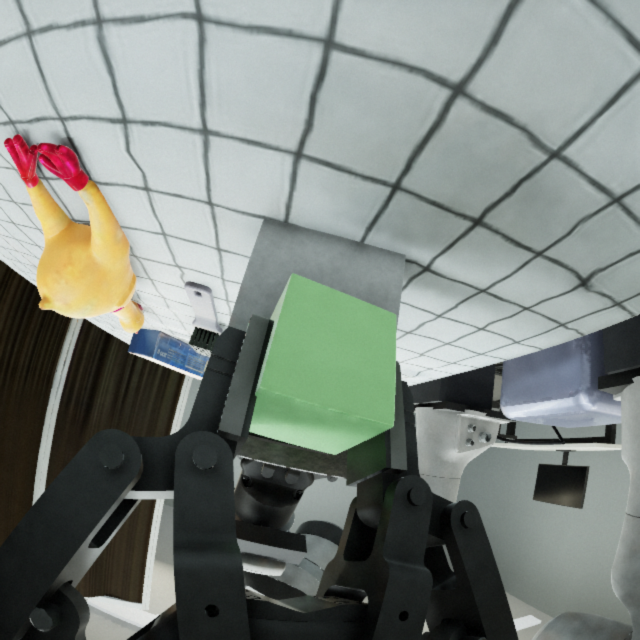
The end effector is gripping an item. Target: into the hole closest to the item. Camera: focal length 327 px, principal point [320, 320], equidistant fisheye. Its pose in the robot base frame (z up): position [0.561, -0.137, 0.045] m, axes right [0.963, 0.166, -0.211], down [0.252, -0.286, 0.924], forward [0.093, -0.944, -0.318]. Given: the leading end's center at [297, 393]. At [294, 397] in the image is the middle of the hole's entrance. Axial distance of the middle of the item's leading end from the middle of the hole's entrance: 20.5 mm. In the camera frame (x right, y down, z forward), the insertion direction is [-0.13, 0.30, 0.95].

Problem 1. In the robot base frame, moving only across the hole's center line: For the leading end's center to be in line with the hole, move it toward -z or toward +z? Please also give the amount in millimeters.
+z, 0.1 mm

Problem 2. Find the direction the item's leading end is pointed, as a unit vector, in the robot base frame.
[-0.15, -0.93, 0.33]

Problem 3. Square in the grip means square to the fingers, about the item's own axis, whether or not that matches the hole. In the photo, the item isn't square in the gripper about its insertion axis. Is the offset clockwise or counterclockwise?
Clockwise

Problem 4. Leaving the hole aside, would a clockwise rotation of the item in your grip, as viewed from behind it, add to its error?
Yes

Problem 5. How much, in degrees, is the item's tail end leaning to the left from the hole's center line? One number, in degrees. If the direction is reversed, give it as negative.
-14.7

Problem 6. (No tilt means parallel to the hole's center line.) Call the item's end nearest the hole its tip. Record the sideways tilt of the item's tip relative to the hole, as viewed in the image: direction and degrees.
Left, 14.7°

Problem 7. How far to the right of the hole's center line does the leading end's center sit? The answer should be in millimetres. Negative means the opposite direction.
-0.2

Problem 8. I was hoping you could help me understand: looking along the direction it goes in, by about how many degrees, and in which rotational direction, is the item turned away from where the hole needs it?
1.6° clockwise

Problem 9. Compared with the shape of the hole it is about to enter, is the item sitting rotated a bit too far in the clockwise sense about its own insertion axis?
Yes

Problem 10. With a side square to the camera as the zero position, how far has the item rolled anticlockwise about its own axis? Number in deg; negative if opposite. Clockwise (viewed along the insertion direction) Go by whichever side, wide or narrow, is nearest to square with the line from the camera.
27.4

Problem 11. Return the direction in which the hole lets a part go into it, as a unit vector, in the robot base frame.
[0.04, -1.00, 0.00]

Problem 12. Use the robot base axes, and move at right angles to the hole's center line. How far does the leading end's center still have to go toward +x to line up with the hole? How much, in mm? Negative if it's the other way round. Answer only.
0.3

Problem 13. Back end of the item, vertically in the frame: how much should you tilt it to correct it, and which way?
16.6°, down

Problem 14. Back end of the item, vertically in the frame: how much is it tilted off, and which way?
16.6°, up

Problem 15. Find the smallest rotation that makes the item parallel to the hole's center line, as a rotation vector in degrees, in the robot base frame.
[20, 1, 11]

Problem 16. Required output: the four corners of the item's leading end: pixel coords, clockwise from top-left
[262, 334], [347, 364], [335, 455], [235, 427]

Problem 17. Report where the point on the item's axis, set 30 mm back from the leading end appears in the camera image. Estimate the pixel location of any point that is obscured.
[332, 354]

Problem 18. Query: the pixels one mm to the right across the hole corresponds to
2.4

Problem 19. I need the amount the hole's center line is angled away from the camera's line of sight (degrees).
4.8 degrees

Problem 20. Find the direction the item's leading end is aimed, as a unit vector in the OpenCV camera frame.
[-0.37, 0.54, 0.76]

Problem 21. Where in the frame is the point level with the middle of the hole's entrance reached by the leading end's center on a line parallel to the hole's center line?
[293, 397]
